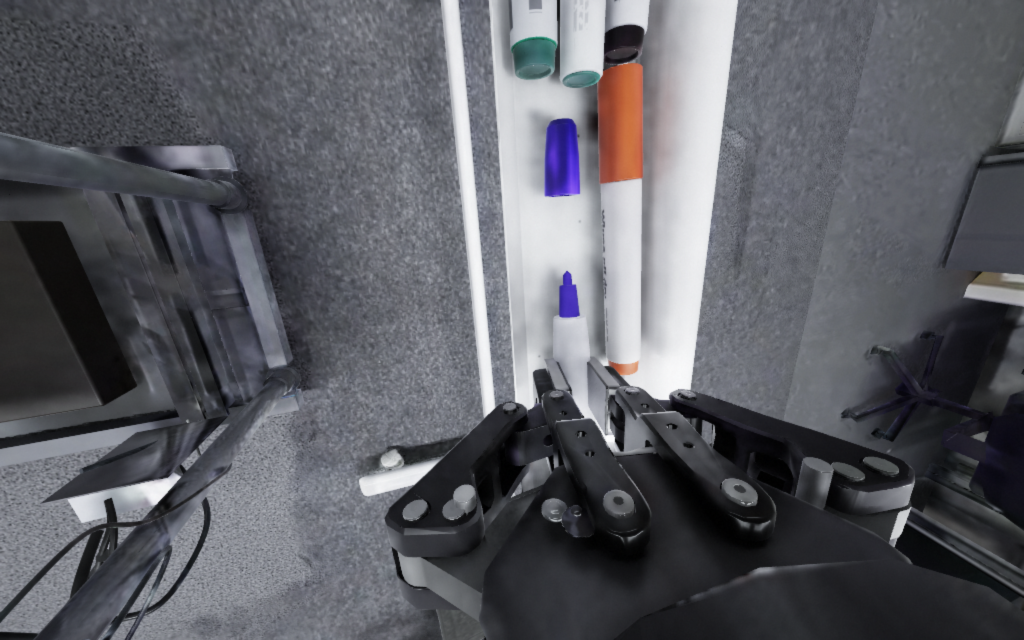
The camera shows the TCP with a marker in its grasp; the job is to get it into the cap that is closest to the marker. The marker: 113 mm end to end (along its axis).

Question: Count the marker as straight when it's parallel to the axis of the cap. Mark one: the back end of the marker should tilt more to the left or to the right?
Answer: left
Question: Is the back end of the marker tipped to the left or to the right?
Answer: right
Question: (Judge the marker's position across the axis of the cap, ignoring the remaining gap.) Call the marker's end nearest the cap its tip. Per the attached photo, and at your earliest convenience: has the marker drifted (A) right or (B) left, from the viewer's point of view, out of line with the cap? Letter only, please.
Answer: A
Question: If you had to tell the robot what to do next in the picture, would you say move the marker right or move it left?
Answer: I'd say move it left.
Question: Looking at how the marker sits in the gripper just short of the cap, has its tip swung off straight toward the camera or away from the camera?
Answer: Its tip has swung 8° away from the camera.
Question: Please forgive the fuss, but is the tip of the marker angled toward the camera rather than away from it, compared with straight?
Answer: No
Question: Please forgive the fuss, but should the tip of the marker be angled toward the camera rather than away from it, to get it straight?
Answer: Yes
